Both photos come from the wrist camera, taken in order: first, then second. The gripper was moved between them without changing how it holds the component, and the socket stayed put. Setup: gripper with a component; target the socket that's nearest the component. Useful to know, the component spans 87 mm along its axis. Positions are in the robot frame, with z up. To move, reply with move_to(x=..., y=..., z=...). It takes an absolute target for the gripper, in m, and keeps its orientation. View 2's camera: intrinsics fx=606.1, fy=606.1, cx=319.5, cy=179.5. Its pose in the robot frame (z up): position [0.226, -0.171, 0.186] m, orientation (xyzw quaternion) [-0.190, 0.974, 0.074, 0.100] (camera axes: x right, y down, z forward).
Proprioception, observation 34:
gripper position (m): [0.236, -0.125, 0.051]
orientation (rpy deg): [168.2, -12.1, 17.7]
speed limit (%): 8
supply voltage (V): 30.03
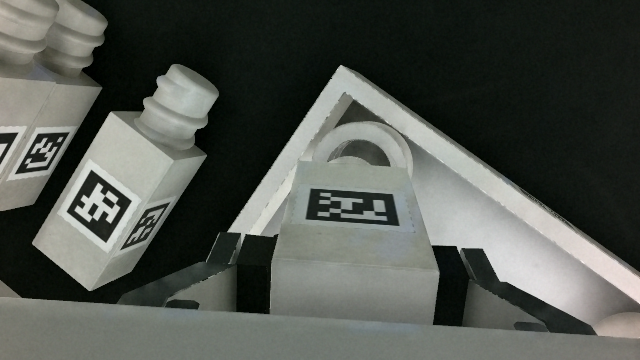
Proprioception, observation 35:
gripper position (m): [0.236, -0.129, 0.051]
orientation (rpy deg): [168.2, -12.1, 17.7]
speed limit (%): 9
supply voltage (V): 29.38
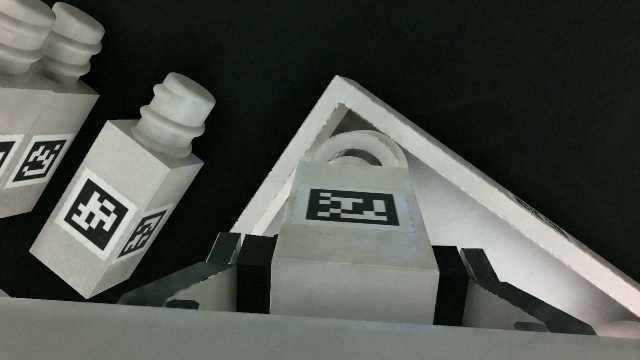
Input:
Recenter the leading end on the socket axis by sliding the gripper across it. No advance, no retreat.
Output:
move_to(x=0.234, y=-0.129, z=0.051)
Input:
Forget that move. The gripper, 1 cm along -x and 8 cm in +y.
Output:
move_to(x=0.226, y=-0.049, z=0.051)
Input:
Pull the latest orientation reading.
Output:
[168.2, -12.1, 17.7]
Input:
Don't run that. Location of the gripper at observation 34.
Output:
[0.236, -0.125, 0.051]
